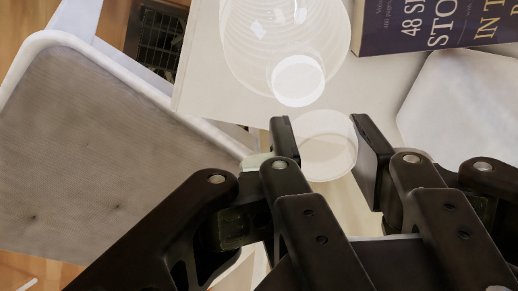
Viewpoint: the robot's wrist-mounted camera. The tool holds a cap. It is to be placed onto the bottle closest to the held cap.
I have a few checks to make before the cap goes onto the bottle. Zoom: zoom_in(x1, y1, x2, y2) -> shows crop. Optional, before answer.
zoom_in(240, 50, 390, 200)
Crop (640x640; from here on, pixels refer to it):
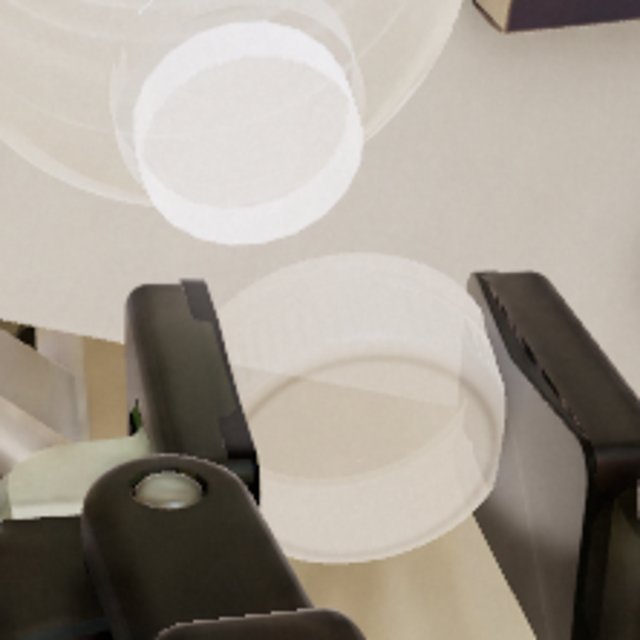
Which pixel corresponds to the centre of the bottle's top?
(251, 154)
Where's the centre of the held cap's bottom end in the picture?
(338, 376)
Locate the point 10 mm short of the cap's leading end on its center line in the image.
(357, 450)
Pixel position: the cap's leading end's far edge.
(366, 481)
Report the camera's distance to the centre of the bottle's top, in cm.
18.1 cm
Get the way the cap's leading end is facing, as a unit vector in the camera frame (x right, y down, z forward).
[-0.06, -0.65, 0.75]
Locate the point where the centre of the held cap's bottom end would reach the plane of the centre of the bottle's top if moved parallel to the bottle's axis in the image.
(294, 224)
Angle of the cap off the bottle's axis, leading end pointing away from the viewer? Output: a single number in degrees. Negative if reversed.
-0.1
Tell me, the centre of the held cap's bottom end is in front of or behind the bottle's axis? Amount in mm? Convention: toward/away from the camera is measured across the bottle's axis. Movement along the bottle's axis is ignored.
behind, 9.5 mm
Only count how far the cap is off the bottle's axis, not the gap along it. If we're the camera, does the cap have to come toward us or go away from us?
toward us
